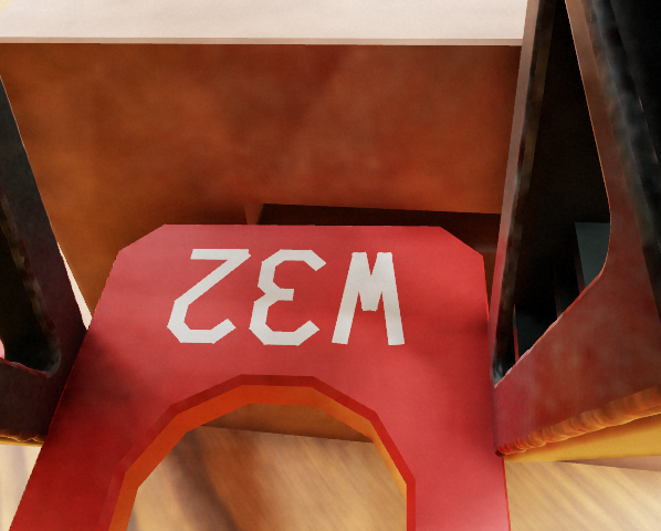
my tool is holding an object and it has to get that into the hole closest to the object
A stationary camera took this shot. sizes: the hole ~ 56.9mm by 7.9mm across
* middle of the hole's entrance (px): [416, 229]
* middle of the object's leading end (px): [302, 239]
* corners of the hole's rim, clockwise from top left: [243, 202], [607, 218], [596, 258], [250, 239]
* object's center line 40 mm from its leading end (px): [266, 482]
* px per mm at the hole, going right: 6.2
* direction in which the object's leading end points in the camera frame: [0.07, -0.76, 0.64]
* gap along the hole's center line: 3.6 mm
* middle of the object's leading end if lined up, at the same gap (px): [415, 244]
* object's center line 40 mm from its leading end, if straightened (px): [235, 458]
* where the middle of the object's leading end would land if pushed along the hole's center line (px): [306, 225]

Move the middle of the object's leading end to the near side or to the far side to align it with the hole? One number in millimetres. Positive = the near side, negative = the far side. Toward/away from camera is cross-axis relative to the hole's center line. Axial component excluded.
3.7

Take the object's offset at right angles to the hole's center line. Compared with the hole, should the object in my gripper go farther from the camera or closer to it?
It should go closer to the camera.

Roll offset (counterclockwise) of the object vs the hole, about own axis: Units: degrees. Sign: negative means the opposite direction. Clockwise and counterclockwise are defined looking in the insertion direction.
-1

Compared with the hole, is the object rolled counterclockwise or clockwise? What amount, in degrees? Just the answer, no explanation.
clockwise, 1°

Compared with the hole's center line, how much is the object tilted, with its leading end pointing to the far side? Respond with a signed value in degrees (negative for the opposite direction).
-7

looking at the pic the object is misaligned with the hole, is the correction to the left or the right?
to the right

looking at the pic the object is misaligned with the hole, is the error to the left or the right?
to the left
